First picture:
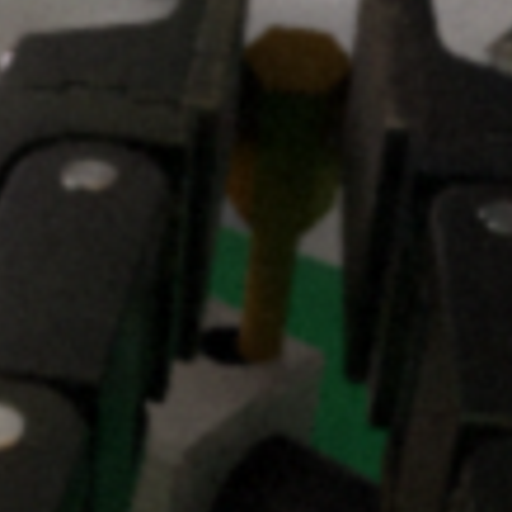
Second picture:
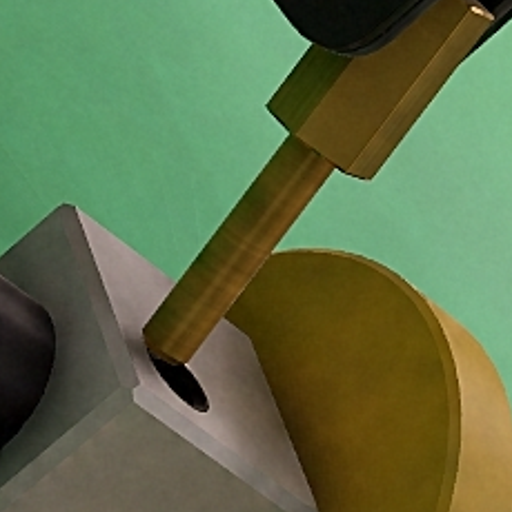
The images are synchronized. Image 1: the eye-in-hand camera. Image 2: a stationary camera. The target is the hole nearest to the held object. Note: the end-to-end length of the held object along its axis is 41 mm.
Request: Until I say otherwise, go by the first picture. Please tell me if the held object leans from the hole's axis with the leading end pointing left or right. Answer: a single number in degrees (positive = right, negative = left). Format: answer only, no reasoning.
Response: 1
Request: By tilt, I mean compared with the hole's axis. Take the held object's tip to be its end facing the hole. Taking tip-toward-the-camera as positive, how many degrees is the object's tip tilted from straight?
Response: -14 degrees
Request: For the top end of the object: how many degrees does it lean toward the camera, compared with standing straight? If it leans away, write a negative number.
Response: +14°
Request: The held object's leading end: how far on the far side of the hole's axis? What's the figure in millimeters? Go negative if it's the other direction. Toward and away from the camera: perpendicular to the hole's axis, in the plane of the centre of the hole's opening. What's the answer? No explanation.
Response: -1.6
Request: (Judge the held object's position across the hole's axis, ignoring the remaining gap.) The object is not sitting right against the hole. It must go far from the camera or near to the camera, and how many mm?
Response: Far from the camera, by 1.6 mm.
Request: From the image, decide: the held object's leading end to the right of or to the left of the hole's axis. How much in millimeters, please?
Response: right, 3.3 mm
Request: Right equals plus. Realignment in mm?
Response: -3.3 mm
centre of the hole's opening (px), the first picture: [231, 345]
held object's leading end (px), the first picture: [259, 351]
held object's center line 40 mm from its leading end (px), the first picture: [297, 66]
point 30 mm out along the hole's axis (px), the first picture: [264, 105]
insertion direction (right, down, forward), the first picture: [-0.10, 0.88, 0.47]
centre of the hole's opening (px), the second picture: [178, 377]
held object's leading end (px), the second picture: [159, 353]
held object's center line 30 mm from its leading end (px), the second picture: [365, 80]
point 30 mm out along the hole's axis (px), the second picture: [433, 162]
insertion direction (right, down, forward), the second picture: [-0.73, 0.61, 0.31]
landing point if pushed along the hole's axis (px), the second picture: [152, 359]
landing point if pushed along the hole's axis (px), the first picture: [258, 358]
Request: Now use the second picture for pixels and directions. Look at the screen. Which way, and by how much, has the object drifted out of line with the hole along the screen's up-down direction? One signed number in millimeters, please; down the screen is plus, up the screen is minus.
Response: -2.7 mm
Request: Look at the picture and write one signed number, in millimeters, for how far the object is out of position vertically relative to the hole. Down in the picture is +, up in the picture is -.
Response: -2.7 mm
